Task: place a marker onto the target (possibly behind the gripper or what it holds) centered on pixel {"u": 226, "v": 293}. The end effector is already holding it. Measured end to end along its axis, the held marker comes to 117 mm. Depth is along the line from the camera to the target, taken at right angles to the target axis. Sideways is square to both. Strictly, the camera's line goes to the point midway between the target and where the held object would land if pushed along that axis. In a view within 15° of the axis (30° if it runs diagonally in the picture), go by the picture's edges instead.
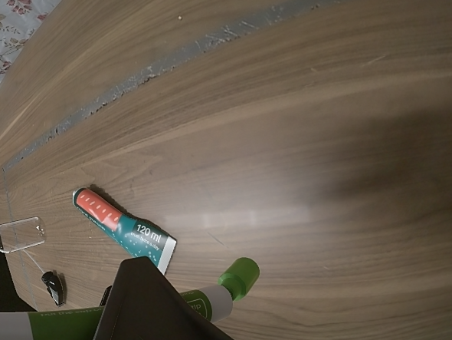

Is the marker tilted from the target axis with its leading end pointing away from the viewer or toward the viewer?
Away
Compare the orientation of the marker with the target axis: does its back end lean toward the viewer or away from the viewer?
Toward
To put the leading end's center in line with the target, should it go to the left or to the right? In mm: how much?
0 mm
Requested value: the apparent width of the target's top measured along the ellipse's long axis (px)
21
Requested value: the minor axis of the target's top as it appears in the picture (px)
17
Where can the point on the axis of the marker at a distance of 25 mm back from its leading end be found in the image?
(177, 314)
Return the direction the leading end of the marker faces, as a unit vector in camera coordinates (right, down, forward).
[0.81, 0.10, 0.58]
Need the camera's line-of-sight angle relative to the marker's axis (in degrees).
44
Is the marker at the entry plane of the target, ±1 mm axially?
No
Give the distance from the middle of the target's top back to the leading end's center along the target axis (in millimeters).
8
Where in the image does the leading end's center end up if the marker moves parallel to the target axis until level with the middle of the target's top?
(226, 293)
